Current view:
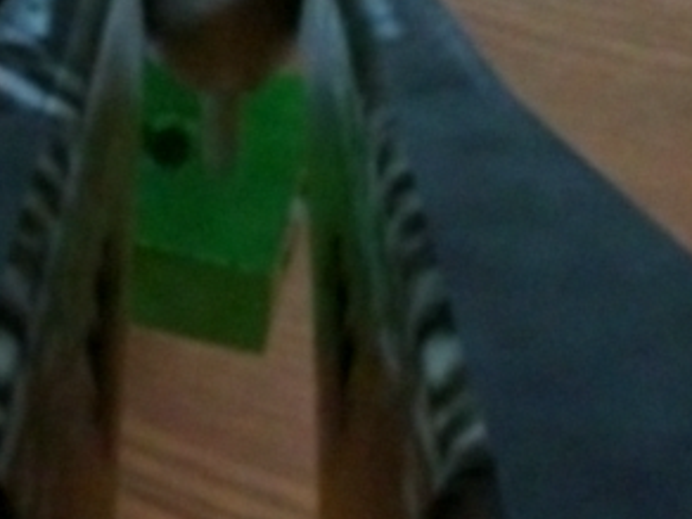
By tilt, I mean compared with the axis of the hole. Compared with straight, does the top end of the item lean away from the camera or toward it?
toward
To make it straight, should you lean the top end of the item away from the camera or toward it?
away
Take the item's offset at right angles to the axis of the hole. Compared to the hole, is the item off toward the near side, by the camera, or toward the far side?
Toward the near side, 6 mm.
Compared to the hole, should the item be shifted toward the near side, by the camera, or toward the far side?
Toward the far side, 6 mm.
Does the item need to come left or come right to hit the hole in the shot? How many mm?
Left, 6 mm
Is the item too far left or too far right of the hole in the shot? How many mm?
Right, 6 mm
